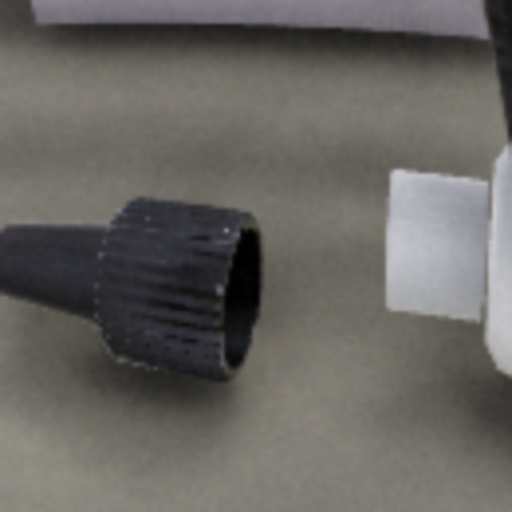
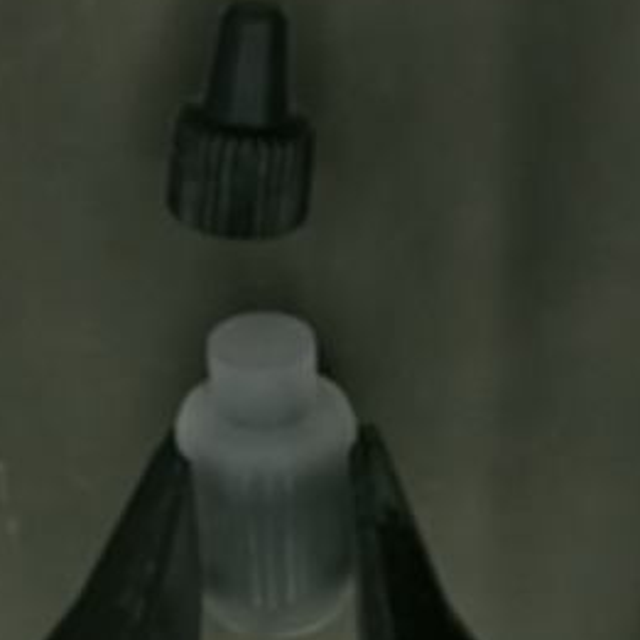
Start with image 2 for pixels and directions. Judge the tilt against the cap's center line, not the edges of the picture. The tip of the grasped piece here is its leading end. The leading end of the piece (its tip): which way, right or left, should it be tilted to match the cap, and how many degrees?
Right, 8°
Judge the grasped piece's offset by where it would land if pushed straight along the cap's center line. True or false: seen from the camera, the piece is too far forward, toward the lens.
True
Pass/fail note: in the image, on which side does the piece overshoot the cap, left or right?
Right
